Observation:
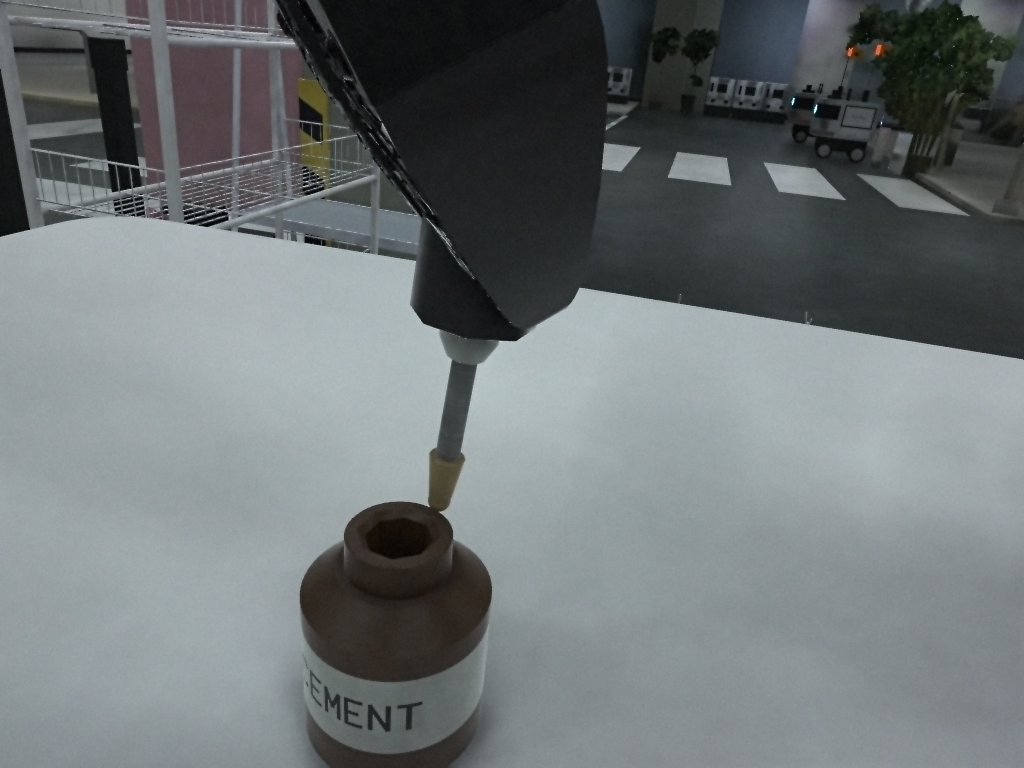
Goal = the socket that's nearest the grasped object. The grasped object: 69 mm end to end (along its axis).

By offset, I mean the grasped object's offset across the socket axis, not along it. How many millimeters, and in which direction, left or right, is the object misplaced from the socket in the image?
7.7 mm, right

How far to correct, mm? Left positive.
7.7 mm

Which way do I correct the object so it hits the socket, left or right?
left

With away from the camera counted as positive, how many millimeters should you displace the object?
-5.9 mm

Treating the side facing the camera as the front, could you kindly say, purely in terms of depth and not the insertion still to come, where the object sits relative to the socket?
Behind it

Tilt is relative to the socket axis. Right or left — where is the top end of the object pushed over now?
It is pushed over to the right.

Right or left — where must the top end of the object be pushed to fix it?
It must be pushed to the left.

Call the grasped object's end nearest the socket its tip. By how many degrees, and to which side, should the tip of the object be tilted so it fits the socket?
6.2° to the right
